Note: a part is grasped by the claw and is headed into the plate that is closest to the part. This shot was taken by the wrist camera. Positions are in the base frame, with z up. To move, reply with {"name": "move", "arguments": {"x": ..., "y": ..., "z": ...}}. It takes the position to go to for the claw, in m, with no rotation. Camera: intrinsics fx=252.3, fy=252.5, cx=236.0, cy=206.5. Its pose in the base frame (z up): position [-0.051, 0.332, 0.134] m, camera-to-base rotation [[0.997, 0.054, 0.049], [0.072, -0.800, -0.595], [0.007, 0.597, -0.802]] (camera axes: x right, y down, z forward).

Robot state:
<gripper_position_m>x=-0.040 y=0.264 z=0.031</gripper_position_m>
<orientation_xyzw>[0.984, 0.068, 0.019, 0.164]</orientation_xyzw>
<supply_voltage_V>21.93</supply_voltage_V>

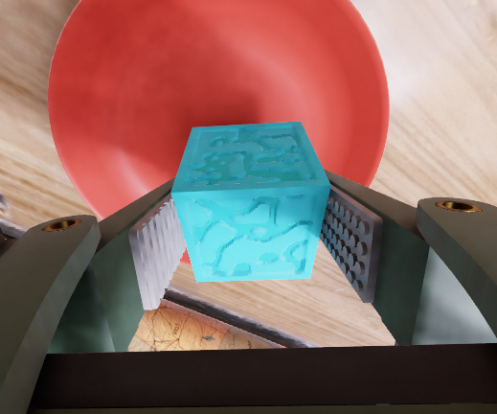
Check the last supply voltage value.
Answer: 21.93 V

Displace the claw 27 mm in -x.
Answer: {"name": "move", "arguments": {"x": -0.067, "y": 0.264, "z": 0.031}}
